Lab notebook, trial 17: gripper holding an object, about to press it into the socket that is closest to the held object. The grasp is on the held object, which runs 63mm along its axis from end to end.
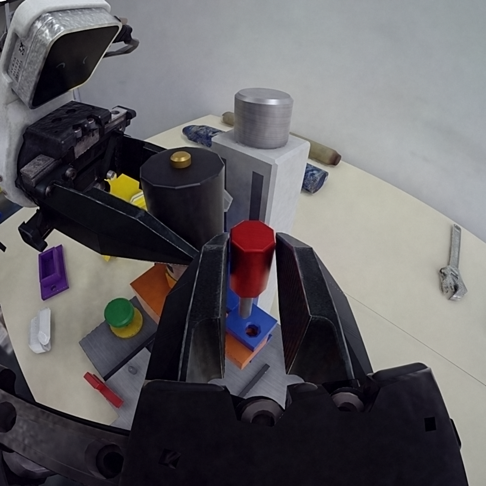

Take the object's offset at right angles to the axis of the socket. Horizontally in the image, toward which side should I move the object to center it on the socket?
The right.
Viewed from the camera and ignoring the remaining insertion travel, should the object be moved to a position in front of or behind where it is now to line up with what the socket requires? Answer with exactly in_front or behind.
in_front
